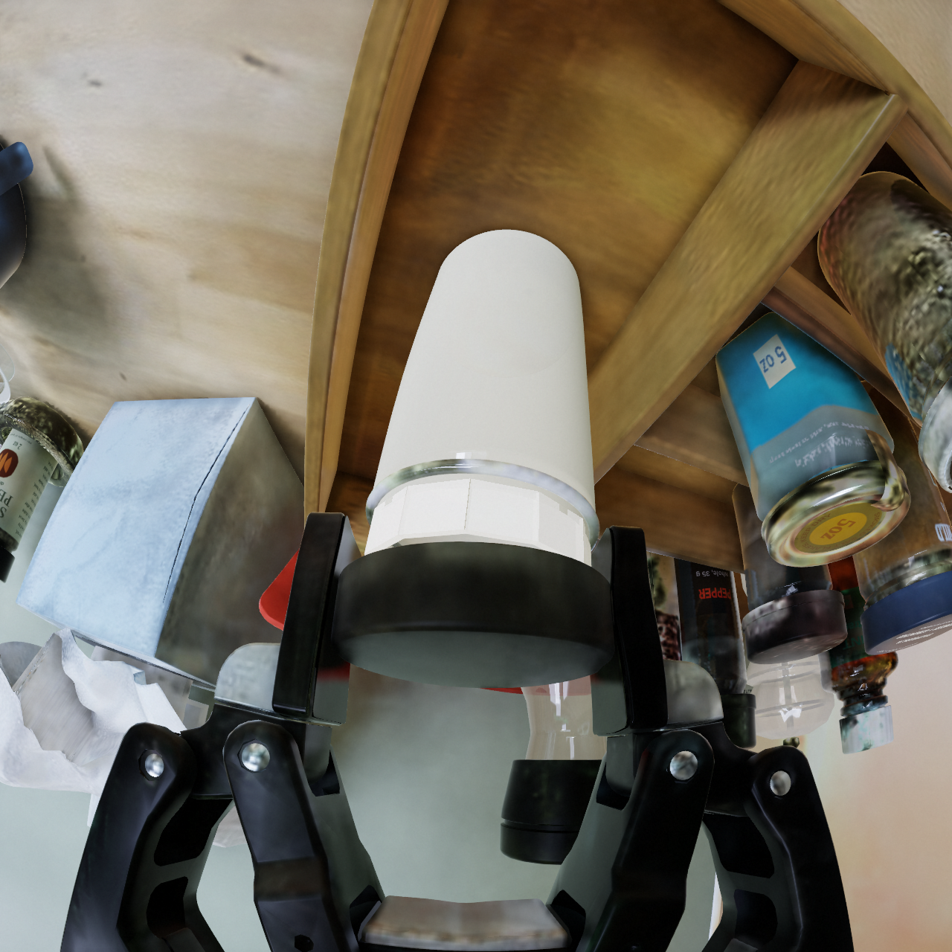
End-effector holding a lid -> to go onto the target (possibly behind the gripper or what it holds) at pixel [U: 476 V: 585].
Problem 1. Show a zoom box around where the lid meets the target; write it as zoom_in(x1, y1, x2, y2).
zoom_in(270, 290, 750, 770)
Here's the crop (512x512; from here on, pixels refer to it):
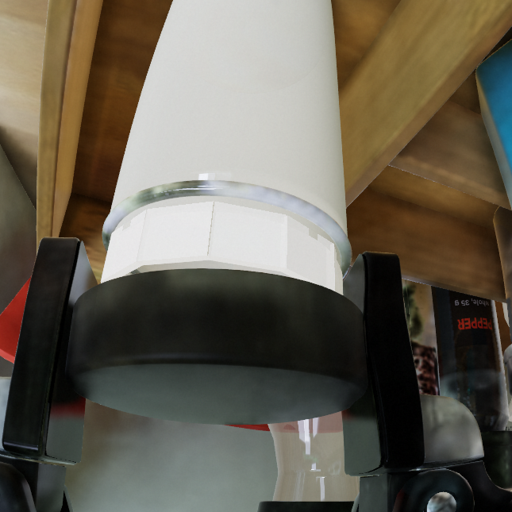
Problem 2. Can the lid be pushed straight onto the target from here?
No. Swing the lid's back end 4° left, pivoting on its leading end. Shift the lid 1.8 mm away from the camera. Then push it straight on.
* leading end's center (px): (218,329)
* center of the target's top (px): (220,315)
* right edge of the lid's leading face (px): (358,331)
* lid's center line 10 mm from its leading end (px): (216,384)
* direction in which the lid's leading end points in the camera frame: [0.03, -0.82, 0.57]
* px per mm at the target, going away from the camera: 2.0
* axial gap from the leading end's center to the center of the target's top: 3.5 mm
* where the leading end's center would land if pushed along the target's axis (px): (220,311)
